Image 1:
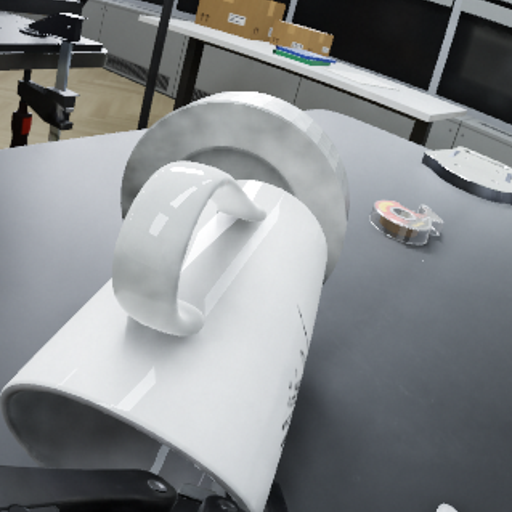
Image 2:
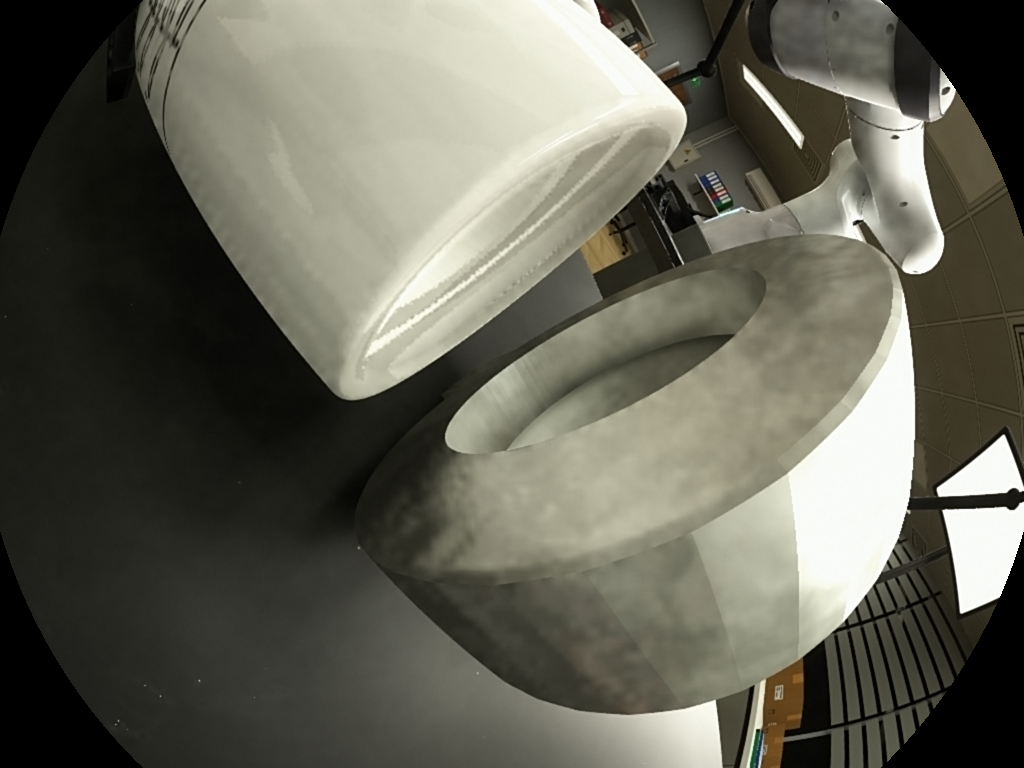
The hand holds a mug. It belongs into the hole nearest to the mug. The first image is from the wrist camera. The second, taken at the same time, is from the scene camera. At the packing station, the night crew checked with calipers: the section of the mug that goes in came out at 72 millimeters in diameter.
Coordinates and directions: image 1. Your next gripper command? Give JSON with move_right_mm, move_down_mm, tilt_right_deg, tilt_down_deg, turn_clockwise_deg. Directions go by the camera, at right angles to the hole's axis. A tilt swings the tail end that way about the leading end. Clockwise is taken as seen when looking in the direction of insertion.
{"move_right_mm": -20.0, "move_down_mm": -2.5, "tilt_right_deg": 5, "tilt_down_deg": -11, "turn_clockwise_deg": 0}

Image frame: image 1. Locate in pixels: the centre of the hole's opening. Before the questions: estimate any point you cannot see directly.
[226, 218]

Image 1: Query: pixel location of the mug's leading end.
[254, 244]

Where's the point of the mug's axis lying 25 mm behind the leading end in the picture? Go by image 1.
[236, 277]

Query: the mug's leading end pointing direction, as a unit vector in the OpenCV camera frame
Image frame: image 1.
[0.34, -0.44, 0.83]

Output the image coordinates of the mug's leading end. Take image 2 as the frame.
[522, 266]

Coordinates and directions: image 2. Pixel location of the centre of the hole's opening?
[595, 343]

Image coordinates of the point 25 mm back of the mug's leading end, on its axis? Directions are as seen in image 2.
[430, 164]

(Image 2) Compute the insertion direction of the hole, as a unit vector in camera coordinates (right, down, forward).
[0.50, 0.84, 0.21]

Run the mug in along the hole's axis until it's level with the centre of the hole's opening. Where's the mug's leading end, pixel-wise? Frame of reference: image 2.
[585, 378]

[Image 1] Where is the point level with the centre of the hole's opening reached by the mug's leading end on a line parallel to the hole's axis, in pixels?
[264, 227]

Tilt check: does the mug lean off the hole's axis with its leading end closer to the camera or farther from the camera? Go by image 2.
closer
